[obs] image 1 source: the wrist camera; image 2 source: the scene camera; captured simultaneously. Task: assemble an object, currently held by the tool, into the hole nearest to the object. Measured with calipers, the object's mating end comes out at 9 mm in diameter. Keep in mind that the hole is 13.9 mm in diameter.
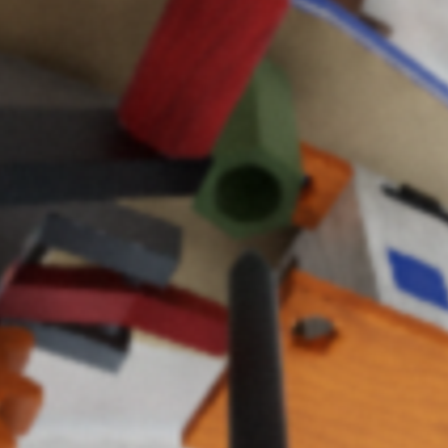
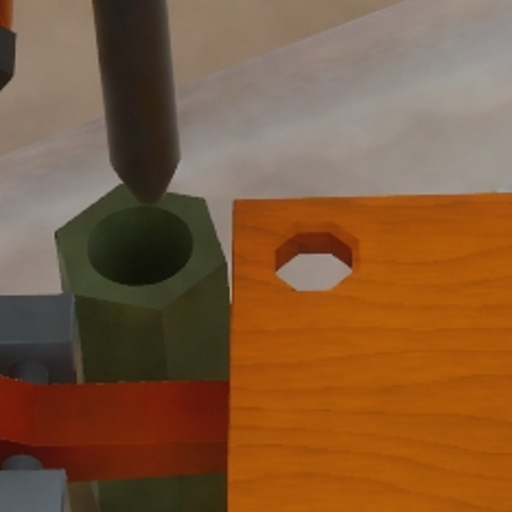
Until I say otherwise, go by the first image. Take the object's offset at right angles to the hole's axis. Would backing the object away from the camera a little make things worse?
Yes

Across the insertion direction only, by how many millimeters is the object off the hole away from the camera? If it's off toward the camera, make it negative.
+4.6 mm

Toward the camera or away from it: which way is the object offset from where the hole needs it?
Away
